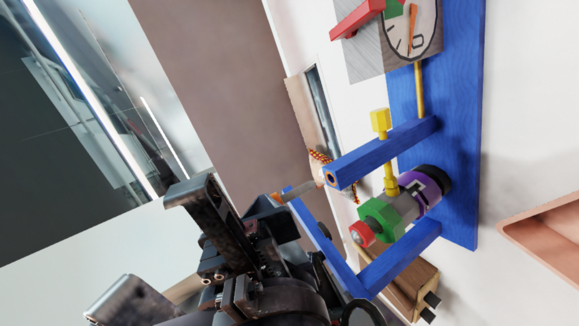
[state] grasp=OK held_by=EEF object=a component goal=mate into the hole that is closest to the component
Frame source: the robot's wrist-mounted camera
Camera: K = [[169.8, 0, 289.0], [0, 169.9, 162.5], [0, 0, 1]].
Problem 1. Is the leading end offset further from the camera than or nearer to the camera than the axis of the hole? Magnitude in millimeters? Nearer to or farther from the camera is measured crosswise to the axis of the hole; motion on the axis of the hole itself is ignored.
Hard to tell from this view: somewhere between 7.0 mm nearer and 4.0 mm further. A closer look or another angle would help.
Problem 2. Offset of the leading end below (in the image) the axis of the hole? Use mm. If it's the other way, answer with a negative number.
-4.6
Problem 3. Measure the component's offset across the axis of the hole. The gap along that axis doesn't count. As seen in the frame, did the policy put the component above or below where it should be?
Above
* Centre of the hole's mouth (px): (330, 178)
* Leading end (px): (314, 183)
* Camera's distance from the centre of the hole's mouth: 21.0 cm
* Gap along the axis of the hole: 21.1 mm
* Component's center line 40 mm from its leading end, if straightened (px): (285, 200)
